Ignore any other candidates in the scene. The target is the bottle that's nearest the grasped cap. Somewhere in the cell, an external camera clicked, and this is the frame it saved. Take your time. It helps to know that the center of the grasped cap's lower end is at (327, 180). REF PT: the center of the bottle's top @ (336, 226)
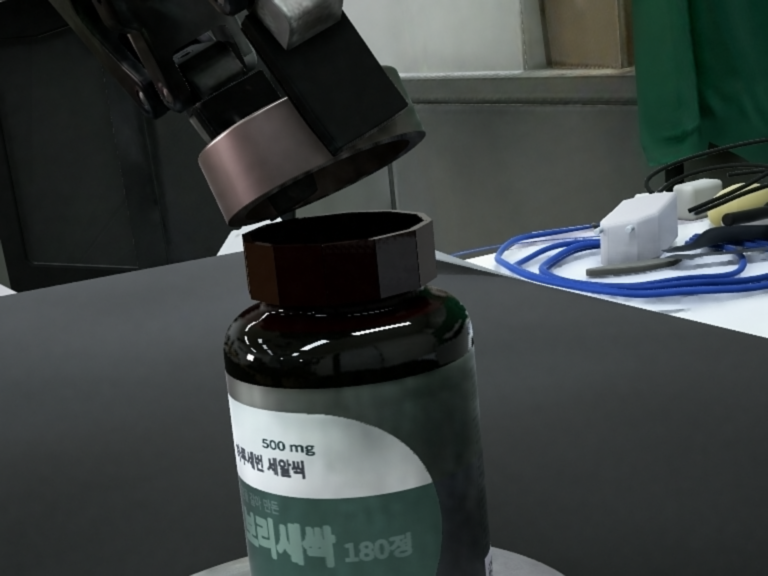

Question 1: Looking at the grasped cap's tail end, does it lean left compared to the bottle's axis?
Yes
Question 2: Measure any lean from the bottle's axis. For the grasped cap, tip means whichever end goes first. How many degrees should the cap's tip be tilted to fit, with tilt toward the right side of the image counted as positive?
-19°
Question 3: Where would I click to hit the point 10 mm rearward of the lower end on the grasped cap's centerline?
(310, 144)
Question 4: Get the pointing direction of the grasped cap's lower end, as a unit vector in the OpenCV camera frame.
[0.42, 0.90, -0.06]
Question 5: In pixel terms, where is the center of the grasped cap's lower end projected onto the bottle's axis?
(331, 180)
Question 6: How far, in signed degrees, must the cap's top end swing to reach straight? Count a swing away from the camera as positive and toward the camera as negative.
-16°
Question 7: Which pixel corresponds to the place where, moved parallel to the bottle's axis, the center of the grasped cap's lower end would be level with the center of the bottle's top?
(332, 227)
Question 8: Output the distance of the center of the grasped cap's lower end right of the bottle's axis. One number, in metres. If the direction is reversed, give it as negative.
-0.001
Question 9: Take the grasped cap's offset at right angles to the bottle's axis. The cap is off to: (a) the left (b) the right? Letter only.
a
